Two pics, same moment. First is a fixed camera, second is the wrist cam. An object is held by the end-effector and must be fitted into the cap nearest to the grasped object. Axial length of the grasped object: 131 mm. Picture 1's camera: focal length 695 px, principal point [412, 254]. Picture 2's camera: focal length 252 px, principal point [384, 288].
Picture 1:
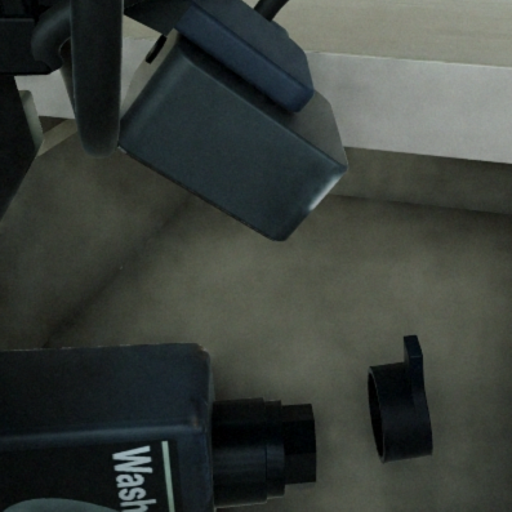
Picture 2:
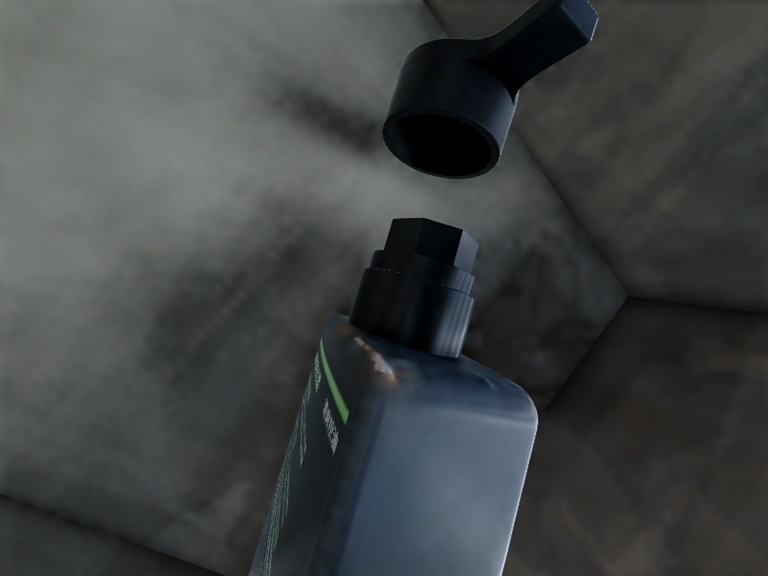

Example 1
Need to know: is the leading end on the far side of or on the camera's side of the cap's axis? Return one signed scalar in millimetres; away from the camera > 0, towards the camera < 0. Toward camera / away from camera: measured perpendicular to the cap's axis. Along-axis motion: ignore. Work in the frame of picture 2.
4.4
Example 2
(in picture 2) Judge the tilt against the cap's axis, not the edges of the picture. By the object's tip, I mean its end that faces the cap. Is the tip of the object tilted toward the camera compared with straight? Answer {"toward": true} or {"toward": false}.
{"toward": false}
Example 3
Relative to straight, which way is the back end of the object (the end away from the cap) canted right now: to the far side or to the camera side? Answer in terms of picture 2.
Camera side
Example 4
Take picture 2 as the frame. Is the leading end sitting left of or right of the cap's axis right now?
right
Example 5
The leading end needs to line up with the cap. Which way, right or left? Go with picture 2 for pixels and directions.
left
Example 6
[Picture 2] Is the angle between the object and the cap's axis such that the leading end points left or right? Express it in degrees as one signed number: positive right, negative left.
-1.1
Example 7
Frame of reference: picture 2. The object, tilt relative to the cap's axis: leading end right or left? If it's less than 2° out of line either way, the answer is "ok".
ok
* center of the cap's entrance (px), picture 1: [375, 414]
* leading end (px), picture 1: [312, 445]
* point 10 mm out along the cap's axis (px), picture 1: [344, 419]
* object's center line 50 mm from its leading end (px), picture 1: [138, 460]
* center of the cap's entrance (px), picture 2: [438, 150]
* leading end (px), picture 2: [431, 236]
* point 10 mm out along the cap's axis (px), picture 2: [426, 188]
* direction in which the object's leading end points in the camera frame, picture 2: [0.28, -0.96, 0.06]
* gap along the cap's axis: 20.7 mm
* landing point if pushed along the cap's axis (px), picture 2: [454, 163]
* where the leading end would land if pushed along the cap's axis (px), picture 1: [379, 434]
